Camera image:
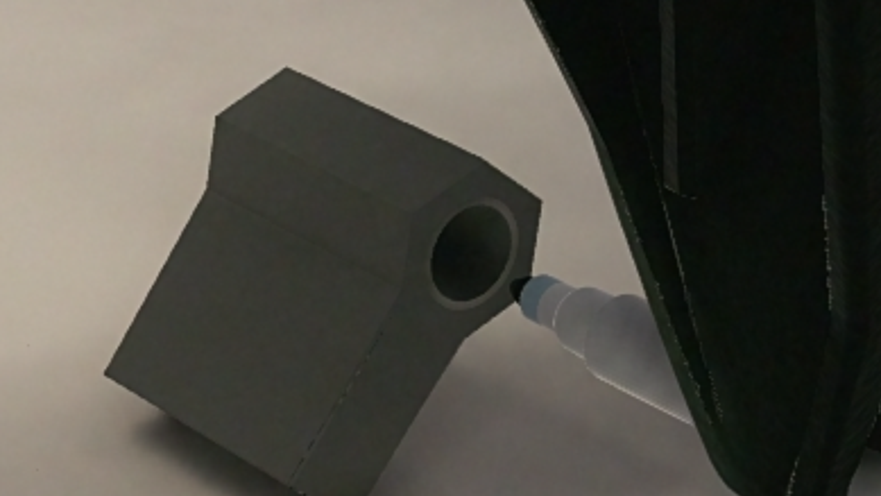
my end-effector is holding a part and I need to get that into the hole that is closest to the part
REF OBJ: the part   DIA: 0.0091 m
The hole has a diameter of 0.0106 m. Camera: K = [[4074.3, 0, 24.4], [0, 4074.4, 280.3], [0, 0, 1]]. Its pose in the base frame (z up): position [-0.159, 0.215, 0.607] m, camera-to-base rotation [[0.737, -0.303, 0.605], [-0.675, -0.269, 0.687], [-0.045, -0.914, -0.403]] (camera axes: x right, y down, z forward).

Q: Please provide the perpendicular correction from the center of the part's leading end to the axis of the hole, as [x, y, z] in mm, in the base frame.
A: [-1.3, 0.2, 2.1]
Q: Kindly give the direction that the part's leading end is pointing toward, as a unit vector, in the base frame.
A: [0.16, 0.99, 0.00]
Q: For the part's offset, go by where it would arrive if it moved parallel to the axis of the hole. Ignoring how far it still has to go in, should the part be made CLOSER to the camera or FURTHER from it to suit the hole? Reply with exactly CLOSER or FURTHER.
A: CLOSER
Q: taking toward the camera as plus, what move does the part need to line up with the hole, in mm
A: +2.3 mm
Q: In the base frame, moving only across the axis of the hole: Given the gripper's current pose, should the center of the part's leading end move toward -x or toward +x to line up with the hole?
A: -x
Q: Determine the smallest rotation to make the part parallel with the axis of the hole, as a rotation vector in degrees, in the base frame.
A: [0, 0, 0]
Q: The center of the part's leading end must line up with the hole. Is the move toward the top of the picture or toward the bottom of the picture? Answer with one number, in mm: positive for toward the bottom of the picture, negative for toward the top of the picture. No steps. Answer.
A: -1.0
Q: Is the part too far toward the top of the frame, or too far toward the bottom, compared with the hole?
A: Too far toward the bottom
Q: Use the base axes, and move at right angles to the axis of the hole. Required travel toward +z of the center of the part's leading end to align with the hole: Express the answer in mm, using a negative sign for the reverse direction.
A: +2.1
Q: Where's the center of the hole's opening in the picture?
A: (471,253)
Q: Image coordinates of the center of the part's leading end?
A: (514,285)
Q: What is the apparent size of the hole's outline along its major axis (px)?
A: 102 px
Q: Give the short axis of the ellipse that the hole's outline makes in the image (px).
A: 73 px
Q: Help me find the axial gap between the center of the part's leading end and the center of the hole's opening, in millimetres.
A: 5.4 mm
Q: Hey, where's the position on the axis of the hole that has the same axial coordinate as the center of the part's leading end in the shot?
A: (504,269)
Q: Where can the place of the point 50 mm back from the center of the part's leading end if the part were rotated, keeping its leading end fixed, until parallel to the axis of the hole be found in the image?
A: (853,455)
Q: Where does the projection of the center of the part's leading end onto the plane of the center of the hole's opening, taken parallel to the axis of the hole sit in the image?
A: (481,268)
